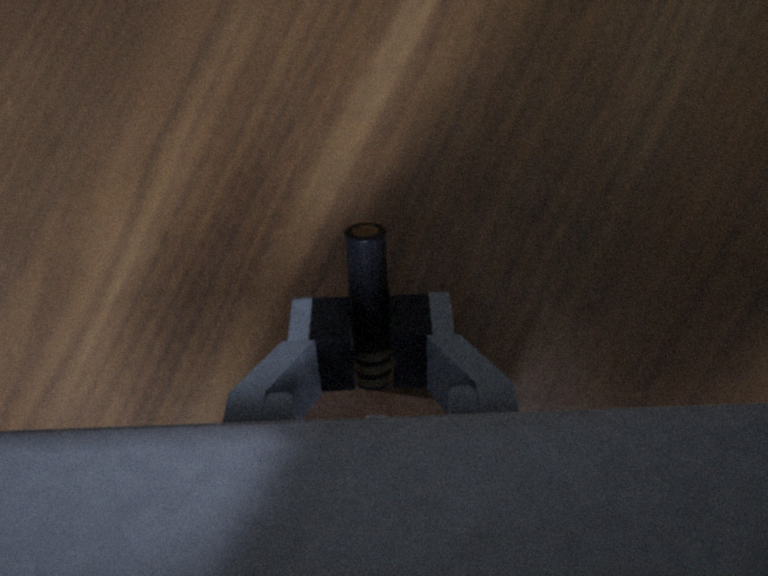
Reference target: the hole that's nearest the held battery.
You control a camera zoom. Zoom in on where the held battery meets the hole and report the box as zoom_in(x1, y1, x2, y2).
zoom_in(230, 280, 460, 510)
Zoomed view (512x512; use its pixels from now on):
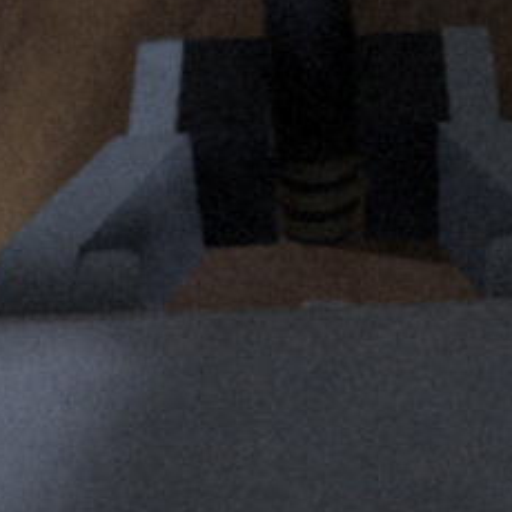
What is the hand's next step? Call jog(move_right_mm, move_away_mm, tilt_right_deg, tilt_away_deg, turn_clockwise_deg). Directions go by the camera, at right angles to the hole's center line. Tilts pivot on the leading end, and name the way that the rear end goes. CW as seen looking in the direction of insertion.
jog(-2.8, -7.1, -7, 8, 0)
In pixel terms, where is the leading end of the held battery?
(320, 228)
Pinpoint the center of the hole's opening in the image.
(316, 325)
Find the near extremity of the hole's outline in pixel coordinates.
(322, 350)
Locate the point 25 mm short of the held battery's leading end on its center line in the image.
(310, 48)
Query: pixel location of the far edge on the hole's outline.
(312, 301)
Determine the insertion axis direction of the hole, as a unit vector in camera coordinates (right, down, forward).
[0.18, 0.91, 0.37]
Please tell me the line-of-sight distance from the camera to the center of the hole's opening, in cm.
20.2 cm
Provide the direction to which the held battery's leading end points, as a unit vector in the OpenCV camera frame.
[0.04, 0.87, 0.50]
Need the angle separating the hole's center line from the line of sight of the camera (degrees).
58°
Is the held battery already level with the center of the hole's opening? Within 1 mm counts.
No
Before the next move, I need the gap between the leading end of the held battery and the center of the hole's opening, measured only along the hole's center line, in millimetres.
8.6 mm
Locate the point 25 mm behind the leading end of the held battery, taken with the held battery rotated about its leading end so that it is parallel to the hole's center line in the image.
(280, 38)
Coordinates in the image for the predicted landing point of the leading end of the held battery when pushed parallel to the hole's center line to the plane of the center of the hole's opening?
(333, 289)
